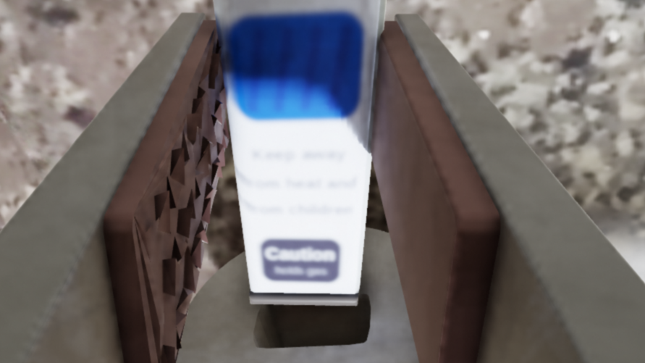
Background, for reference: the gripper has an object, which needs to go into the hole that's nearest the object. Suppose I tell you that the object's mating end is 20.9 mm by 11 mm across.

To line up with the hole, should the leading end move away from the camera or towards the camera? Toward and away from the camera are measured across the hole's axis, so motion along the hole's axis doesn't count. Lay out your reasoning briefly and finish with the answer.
Leading end at [304, 285], hole at [311, 320]
Gap along the axis ≈ 4.1 mm
Pushed straight in, it lands at [308, 300]
Its miss has a component of 20.0 px away from the camera
Scale that way ≈ 3.91 px/mm
Offset = 20.0 / 3.91 = 5.1 mm
Final answer: towards
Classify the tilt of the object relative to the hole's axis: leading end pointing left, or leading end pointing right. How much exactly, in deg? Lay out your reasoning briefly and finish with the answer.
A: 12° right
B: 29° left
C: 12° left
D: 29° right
Leading end at [304, 285]
50 mm back along its center line: [307, 37]
If it were straight, that would be at [231, 42]
The difference has a component of 74.2 px right
At about 7.11 px/mm, that's 74.2 / 7.11 = 10.4 mm
Its back end leans asin(10.4 / 50) = 12° that way, so its leading end points left
Final answer: C
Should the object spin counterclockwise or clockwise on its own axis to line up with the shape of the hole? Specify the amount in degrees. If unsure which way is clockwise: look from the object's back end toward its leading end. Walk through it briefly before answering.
Across its leading end, its midline runs from [251, 284] to [356, 286]
Matched to the hole, that would run from [252, 281] to [356, 290]
So it's rolled about 6° counterclockwise
Final answer: 6° clockwise
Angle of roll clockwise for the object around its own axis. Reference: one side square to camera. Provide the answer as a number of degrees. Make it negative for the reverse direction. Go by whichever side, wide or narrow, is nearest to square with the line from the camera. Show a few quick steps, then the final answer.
Across its leading end, its midline runs from [251, 284] to [356, 286]
Square to the camera, that would run from [251, 285] to [356, 286]
So it's rolled about 1° clockwise
Final answer: 1
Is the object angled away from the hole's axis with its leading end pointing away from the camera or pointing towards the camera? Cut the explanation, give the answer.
away
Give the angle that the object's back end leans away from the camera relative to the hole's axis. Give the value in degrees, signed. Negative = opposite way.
-3
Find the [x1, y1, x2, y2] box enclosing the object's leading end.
[249, 265, 357, 308]
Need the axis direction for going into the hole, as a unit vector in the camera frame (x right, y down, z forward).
[0.19, 0.78, 0.60]
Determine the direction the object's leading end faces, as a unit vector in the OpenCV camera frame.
[-0.03, 0.79, 0.62]
